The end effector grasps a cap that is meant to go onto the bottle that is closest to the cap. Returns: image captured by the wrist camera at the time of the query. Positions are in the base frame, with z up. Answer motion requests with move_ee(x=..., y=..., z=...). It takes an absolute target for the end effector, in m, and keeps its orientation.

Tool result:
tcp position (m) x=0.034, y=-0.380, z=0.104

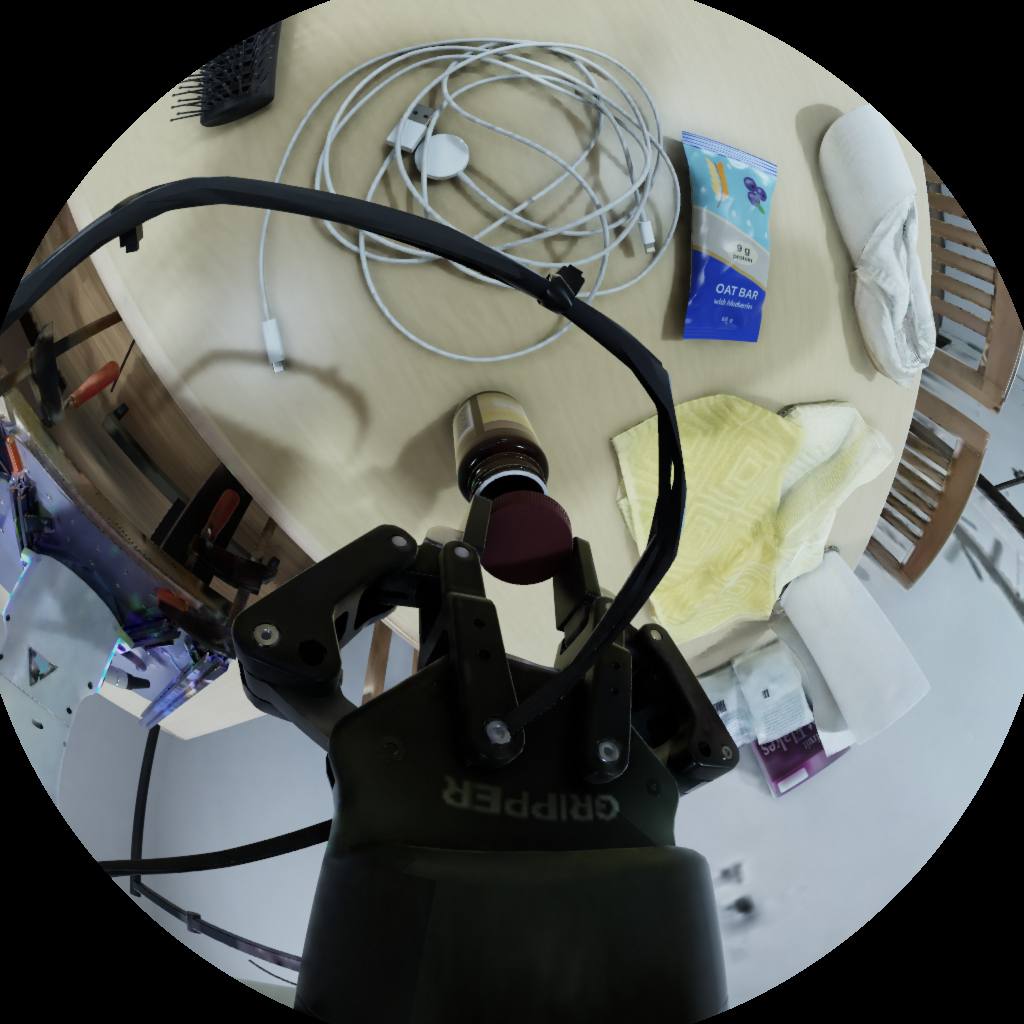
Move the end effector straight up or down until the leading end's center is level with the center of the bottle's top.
move_ee(x=0.034, y=-0.380, z=0.087)
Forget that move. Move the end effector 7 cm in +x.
move_ee(x=0.104, y=-0.380, z=0.104)
